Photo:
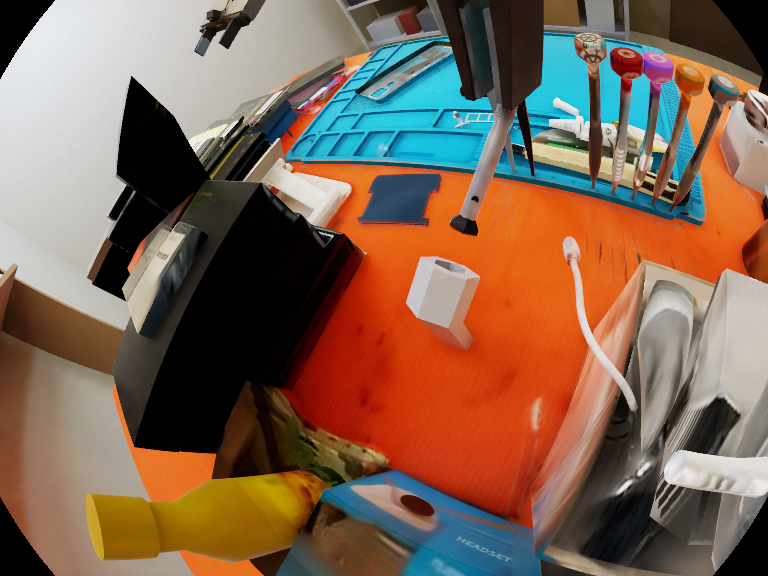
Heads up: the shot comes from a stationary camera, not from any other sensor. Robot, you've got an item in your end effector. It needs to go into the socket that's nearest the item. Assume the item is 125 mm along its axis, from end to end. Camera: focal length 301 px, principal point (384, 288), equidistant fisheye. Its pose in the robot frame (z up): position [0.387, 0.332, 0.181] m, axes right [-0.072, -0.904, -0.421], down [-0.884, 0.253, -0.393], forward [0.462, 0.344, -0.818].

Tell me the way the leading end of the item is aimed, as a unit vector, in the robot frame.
[-0.50, 0.62, -0.60]

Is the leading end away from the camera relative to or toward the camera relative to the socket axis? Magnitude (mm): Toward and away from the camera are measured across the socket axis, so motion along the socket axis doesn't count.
Unclear from this view: probably between 4 mm toward and 6 mm away. A closer look or another angle would help.

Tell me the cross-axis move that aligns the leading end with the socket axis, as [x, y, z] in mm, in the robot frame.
[-0.2, -0.2, 0.0]

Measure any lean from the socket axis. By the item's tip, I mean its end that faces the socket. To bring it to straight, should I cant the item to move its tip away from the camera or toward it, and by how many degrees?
Tip toward the camera, 8°

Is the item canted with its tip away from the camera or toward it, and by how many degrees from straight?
Tip away from the camera, 8°

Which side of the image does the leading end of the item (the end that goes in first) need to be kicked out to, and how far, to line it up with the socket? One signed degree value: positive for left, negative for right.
-3°

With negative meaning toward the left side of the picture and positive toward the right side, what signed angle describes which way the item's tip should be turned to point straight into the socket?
+3°
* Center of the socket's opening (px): (450, 266)
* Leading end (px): (462, 230)
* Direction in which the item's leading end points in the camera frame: [-0.27, 0.84, 0.47]
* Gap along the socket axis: 18 mm
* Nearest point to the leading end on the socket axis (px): (462, 230)
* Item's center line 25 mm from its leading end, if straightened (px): (478, 179)
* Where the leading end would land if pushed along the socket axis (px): (450, 266)
